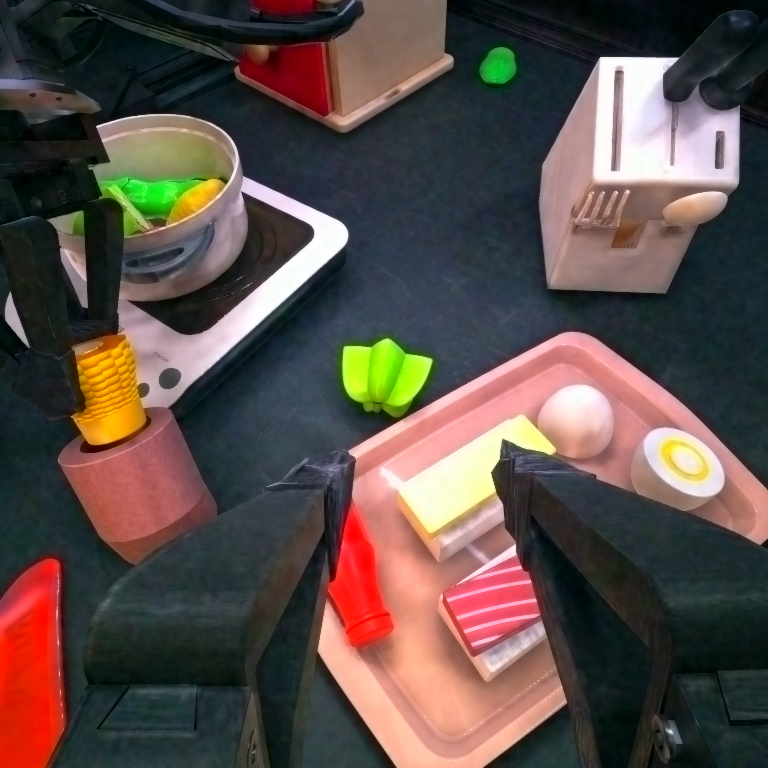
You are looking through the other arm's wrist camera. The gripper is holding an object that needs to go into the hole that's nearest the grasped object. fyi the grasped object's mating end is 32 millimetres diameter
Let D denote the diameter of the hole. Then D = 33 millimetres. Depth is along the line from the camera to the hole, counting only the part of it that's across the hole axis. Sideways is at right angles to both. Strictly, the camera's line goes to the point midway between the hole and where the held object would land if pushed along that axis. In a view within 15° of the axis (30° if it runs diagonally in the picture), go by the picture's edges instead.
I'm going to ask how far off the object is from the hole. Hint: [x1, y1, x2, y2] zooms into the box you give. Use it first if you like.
[20, 290, 210, 480]
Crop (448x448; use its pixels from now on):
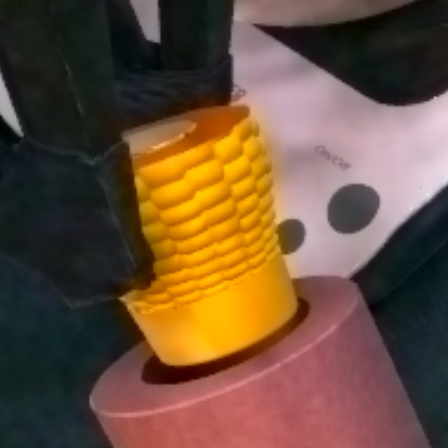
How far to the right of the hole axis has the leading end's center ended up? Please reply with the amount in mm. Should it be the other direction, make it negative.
+1.2
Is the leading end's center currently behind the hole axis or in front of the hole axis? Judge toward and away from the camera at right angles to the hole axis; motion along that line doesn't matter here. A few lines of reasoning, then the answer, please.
Leading end at (231, 332), hole at (227, 339)
Gap along the axis ≈ 3.1 mm
Pushed straight in, it lands at (237, 345)
Its miss has a component of 10.4 px toward the viewer
Scale that way ≈ 1.62 px/mm
Offset = 10.4 / 1.62 = 6.4 mm
So: In front
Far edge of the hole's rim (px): (216, 316)
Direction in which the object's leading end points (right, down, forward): [0.24, 0.90, 0.38]
